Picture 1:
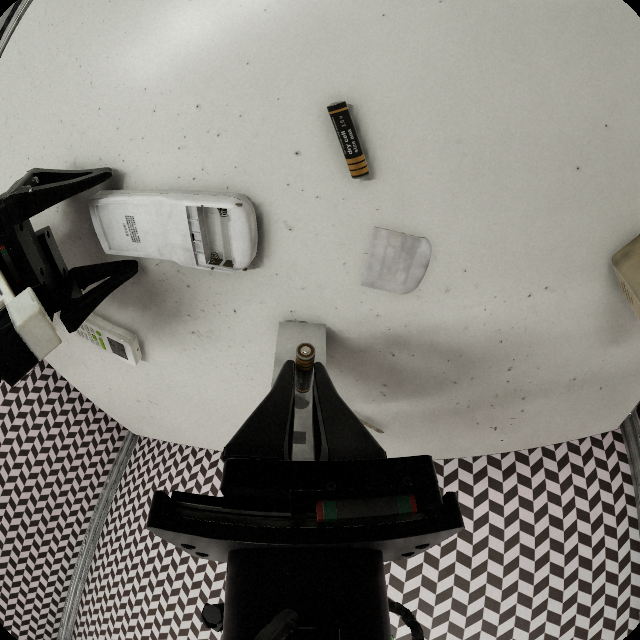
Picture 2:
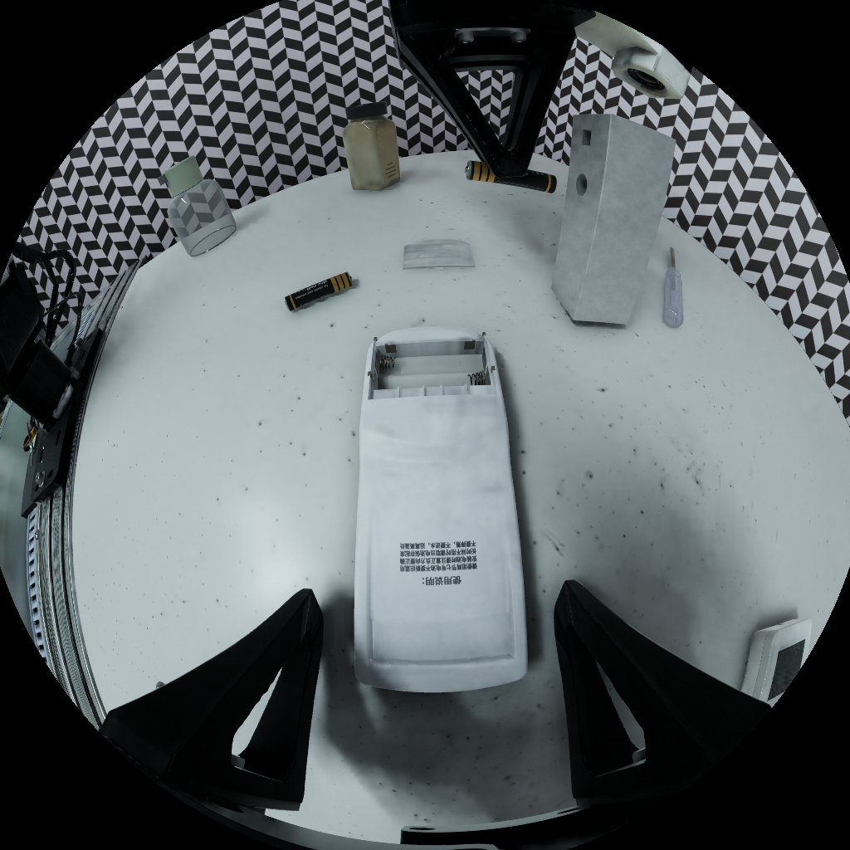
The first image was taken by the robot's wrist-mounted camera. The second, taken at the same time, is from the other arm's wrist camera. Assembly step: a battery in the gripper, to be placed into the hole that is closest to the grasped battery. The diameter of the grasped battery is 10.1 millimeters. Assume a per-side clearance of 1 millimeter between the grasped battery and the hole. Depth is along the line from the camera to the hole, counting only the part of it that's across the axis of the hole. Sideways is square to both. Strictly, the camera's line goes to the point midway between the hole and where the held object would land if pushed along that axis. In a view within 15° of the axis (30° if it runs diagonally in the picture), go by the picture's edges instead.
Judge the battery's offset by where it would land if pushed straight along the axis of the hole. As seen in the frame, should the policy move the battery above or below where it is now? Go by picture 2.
Above
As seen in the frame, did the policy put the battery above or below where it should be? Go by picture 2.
Below
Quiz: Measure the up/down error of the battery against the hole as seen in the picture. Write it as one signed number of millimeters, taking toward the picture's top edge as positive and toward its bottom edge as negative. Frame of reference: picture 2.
-2.6 mm
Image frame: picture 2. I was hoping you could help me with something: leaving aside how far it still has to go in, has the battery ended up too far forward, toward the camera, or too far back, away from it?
back
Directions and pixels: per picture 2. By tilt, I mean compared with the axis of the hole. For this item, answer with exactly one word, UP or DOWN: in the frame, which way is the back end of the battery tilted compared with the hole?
UP
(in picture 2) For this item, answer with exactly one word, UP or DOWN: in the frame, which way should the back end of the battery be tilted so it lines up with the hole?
DOWN
